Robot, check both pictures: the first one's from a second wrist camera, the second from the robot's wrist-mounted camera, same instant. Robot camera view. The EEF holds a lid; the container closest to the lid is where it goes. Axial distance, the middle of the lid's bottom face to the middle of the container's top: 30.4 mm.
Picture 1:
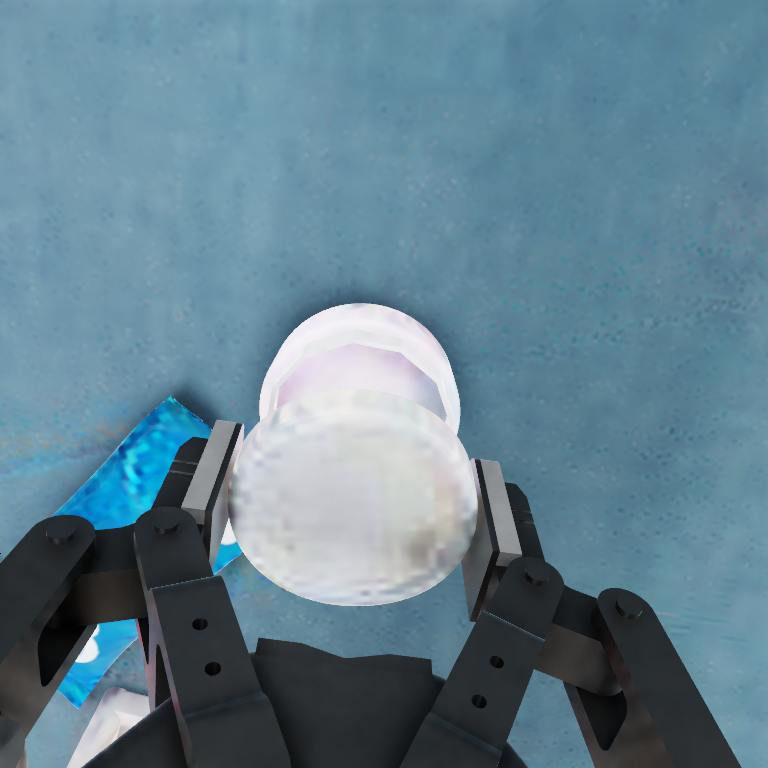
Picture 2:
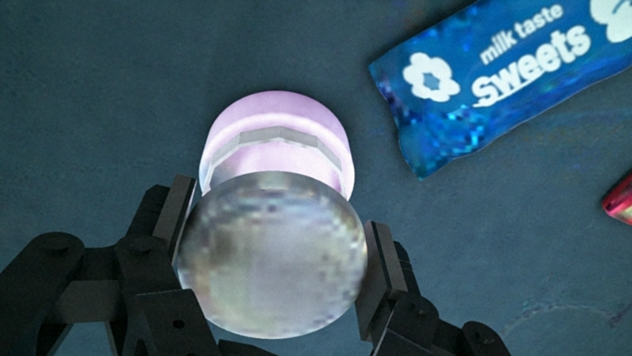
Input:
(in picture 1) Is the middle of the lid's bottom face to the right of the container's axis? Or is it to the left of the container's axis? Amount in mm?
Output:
0.4 mm right

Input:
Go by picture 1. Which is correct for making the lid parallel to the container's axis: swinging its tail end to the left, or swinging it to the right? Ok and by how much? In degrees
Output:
1° left

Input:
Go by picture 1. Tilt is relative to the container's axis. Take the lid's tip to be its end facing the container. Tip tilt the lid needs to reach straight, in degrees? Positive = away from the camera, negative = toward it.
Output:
+7°

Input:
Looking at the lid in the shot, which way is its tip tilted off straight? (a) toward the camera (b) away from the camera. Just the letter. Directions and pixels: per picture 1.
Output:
a

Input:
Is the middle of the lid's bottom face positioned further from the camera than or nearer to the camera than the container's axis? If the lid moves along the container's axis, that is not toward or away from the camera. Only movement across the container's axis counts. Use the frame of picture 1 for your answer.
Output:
further

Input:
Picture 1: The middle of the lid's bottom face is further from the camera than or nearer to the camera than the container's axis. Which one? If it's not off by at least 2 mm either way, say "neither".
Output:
further
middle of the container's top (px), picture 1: [359, 427]
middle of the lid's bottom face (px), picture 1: [354, 492]
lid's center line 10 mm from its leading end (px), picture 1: [352, 519]
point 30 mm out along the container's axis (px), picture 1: [353, 481]
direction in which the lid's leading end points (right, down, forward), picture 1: [0.01, -0.49, 0.87]
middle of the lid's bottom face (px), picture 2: [273, 250]
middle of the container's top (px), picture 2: [275, 199]
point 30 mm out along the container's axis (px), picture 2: [273, 256]
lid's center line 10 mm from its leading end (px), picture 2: [273, 270]
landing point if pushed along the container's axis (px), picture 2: [275, 192]
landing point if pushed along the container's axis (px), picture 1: [360, 437]
